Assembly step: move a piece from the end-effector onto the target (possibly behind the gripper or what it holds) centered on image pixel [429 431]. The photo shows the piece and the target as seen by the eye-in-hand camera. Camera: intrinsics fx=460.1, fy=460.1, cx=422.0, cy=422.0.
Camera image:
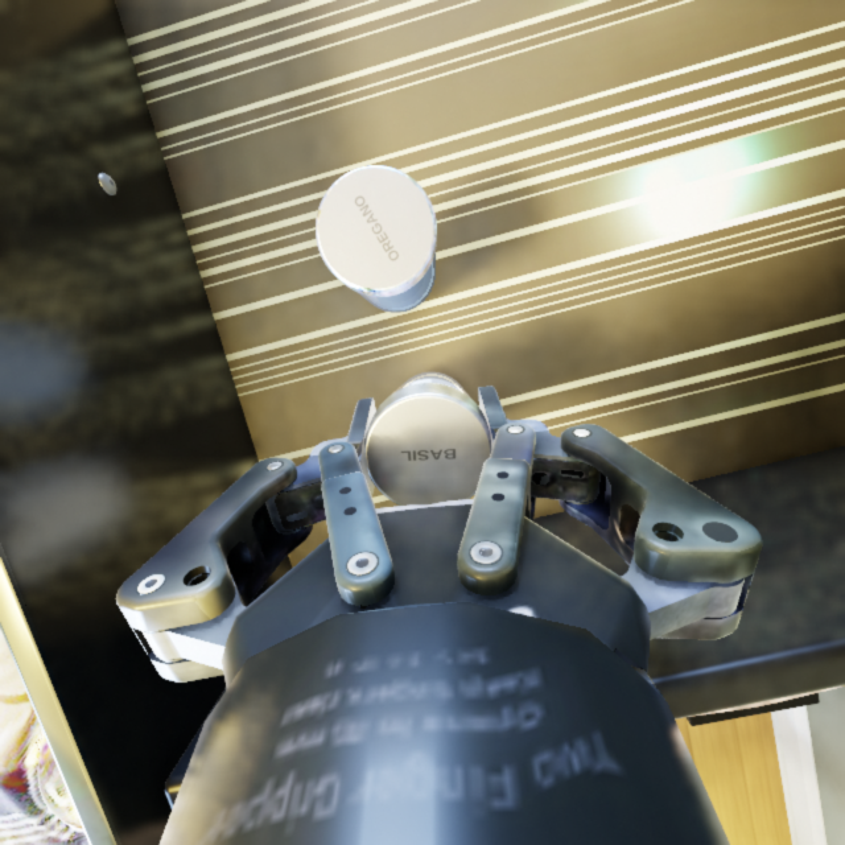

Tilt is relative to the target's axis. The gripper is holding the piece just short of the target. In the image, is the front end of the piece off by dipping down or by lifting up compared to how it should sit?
up

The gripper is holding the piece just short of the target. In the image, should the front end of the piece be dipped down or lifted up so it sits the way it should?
down

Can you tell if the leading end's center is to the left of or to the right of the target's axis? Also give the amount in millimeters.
Right, 0.1 mm

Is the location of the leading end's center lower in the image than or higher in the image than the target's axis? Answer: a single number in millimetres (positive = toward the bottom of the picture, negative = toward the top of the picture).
0.0

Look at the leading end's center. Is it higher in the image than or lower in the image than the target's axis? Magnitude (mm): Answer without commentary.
0.0 mm
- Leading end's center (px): [428, 440]
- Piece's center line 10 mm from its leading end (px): [428, 451]
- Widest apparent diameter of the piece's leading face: 121 px
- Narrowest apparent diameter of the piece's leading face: 112 px
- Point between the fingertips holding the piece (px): [428, 412]
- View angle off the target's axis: 9 degrees
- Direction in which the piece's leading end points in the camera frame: [0.03, -0.35, 0.94]

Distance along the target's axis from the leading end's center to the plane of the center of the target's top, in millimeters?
Can't tell exactly when looking along the axis: probably 9 to 29 mm. A look from the side would help.
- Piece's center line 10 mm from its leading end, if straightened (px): [428, 446]
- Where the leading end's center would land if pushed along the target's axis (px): [429, 431]
